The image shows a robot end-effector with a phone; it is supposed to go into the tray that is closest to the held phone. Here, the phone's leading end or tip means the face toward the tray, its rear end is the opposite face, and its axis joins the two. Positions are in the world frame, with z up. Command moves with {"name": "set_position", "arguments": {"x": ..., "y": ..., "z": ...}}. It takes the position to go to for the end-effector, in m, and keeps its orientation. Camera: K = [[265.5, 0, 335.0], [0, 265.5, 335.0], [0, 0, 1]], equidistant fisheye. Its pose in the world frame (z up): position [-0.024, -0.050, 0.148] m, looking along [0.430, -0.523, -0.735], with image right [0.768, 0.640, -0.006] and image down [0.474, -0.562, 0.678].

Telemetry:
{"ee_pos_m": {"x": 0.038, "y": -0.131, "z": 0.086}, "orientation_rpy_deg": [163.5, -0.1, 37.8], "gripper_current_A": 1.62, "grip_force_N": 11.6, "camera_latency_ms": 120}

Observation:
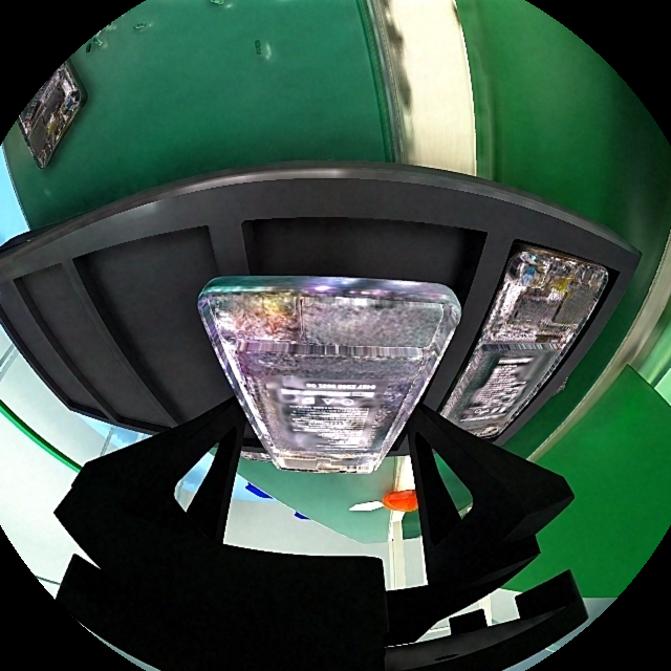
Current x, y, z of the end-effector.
{"x": 0.038, "y": -0.131, "z": 0.086}
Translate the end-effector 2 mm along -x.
{"name": "set_position", "arguments": {"x": 0.036, "y": -0.131, "z": 0.086}}
